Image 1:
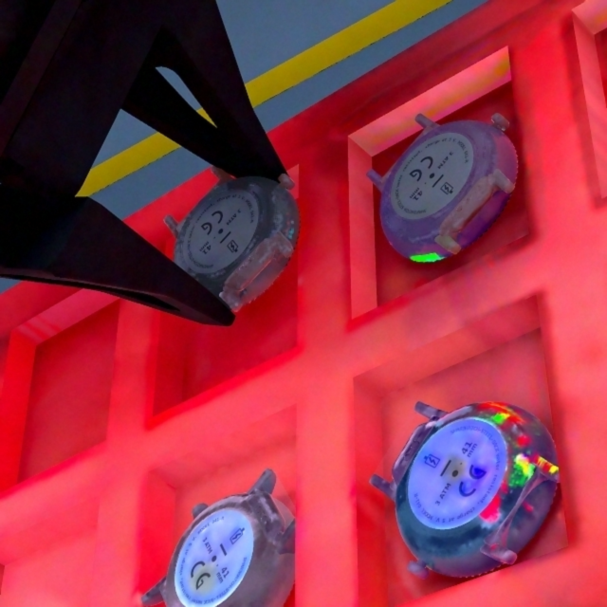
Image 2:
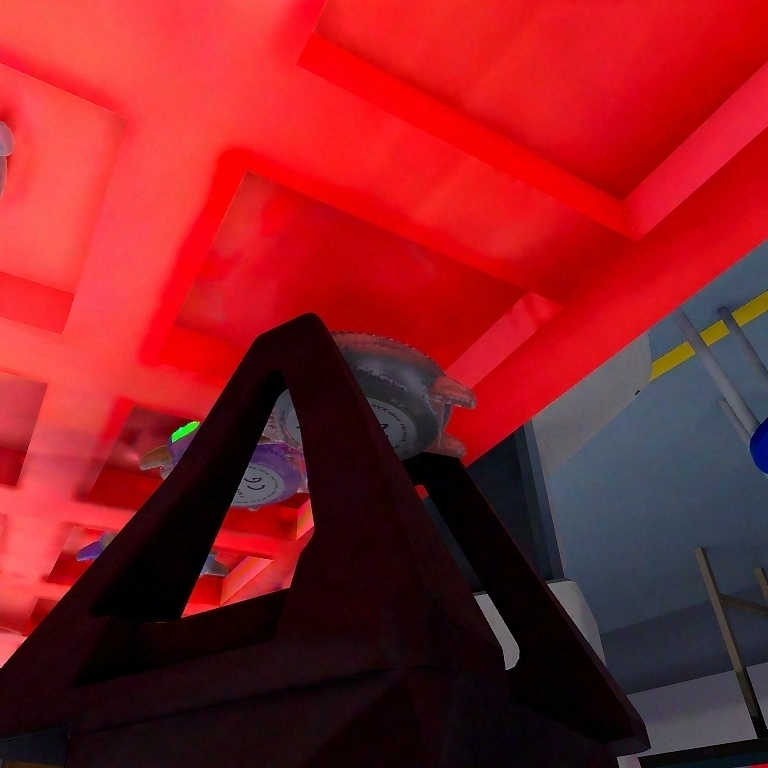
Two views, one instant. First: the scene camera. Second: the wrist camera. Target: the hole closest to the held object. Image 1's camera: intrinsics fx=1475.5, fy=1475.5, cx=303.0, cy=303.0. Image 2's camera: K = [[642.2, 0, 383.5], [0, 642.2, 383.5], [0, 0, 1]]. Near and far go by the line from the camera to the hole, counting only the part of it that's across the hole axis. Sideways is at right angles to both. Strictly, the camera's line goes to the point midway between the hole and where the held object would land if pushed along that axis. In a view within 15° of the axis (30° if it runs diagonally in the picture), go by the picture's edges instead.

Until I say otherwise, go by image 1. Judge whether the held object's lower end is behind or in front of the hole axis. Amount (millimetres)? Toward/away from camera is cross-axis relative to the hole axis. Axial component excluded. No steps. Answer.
2.0 mm in front
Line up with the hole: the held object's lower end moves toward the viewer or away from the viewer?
away
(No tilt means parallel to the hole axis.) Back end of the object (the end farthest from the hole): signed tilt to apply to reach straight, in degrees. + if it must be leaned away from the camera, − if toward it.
6°
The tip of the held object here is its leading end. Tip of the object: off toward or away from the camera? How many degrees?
Away, 6°
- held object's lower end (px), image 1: (243, 249)
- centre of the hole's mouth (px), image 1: (226, 289)
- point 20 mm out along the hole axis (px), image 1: (179, 255)
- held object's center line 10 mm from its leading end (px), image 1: (222, 232)
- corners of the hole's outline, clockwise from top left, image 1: (166, 240), (300, 162), (298, 346), (151, 419)
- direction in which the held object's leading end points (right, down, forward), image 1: [0.58, 0.45, 0.68]
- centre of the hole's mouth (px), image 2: (352, 333)
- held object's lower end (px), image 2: (355, 387)
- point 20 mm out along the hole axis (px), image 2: (353, 412)
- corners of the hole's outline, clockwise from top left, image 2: (243, 165), (565, 305), (418, 435), (154, 360)
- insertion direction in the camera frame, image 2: [-0.04, -0.80, 0.59]
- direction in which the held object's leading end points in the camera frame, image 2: [0.07, -0.82, 0.57]
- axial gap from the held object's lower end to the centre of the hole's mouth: 4.9 mm
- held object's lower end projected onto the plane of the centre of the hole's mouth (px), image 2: (355, 369)
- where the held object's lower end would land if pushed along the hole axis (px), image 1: (254, 257)
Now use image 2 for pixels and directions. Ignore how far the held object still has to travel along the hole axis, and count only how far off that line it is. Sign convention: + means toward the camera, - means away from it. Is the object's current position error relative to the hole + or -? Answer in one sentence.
The error is -.
